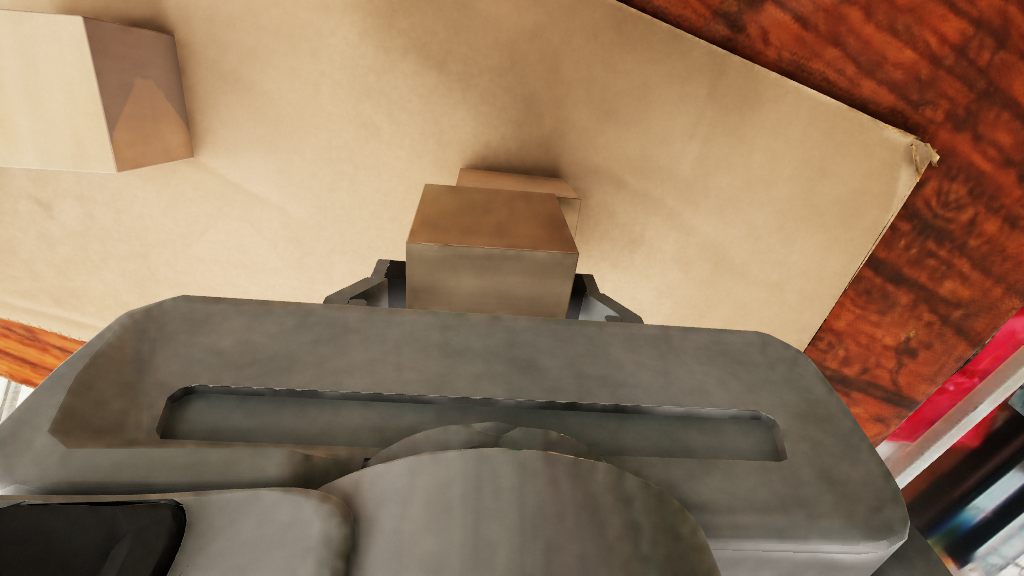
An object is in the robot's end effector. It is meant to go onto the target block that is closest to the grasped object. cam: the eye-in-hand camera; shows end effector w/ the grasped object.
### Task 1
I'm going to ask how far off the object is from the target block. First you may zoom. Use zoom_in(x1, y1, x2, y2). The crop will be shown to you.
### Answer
zoom_in(360, 60, 700, 400)
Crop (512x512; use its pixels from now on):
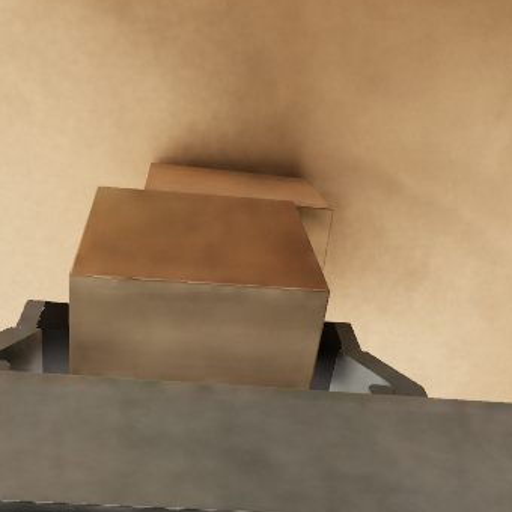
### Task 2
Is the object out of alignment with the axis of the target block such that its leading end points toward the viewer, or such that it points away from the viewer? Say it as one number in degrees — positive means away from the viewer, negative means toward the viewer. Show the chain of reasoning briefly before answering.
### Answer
If it were straight, the object would be seen about 17° from end-on
It's seen about 26° from end-on
Its rear end leans 26 - 17 = 9° away from the viewer, so its leading end points toward the viewer
Final answer: -9
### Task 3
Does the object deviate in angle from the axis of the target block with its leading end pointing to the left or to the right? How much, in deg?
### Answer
Right, 1°
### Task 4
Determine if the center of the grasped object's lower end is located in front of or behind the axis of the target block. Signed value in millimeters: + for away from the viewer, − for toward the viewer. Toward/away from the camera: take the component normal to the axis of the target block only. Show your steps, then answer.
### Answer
Leading end at (188, 282), target block at (229, 289)
Gap along the axis ≈ 5.5 mm
Pushed straight on, it lands at (188, 277)
Its miss has a component of 16.2 px toward the viewer
Scale that way ≈ 2.97 px/mm
Offset = 16.2 / 2.97 = 5.5 mm
Final answer: -5.5
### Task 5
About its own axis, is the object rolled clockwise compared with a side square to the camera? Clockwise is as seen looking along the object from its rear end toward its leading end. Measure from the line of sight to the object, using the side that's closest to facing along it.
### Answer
Yes
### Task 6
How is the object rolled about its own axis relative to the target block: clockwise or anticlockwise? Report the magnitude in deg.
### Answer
Anticlockwise, 1°
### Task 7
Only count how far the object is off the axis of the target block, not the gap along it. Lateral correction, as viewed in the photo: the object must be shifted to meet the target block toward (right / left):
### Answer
Right
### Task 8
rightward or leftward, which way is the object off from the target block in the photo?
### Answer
leftward
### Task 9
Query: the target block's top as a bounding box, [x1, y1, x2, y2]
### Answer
[129, 188, 335, 378]
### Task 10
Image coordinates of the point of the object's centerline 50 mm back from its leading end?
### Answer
(191, 369)
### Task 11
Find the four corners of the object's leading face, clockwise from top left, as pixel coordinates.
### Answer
(96, 183), (294, 200), (266, 367), (94, 356)
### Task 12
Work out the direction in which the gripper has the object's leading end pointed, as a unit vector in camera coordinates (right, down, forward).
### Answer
[-0.06, -0.51, 0.86]
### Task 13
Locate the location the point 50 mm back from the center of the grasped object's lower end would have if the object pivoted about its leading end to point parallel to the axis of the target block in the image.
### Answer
(191, 340)
